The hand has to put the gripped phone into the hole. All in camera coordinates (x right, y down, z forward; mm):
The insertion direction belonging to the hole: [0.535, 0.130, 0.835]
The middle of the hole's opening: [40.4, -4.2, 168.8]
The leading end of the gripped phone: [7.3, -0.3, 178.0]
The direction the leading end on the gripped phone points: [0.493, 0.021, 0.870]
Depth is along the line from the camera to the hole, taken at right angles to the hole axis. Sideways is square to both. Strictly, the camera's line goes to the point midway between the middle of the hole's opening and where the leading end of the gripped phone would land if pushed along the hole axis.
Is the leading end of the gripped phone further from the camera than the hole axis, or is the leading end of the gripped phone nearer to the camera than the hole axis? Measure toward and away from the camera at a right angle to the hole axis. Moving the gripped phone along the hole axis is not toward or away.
Further

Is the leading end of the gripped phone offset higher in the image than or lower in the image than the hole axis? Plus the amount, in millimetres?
Lower, 14.7 mm

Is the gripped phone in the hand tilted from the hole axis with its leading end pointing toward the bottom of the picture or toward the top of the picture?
Up
